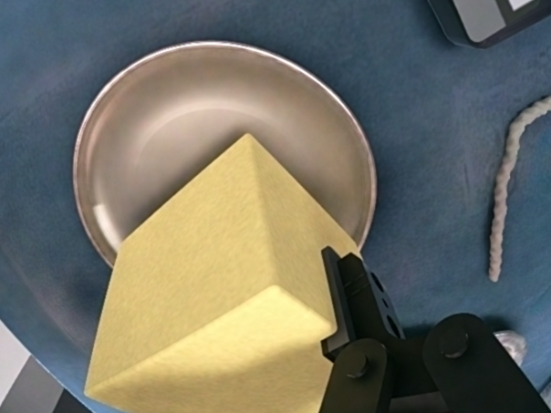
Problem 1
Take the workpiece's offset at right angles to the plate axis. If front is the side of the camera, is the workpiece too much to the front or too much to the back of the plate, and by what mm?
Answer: Too much to the back, 5.8 mm.
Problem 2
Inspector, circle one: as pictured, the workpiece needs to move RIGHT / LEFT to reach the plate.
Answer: Left
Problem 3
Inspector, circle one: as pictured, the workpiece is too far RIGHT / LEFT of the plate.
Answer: Right
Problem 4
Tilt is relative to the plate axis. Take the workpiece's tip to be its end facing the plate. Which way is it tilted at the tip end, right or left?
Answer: left
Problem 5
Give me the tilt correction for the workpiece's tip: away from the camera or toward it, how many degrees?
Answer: Away from the camera, 4°
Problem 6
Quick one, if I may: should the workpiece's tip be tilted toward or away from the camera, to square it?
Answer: Away
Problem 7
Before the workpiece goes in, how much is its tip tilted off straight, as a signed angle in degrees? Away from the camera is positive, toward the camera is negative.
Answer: -4°
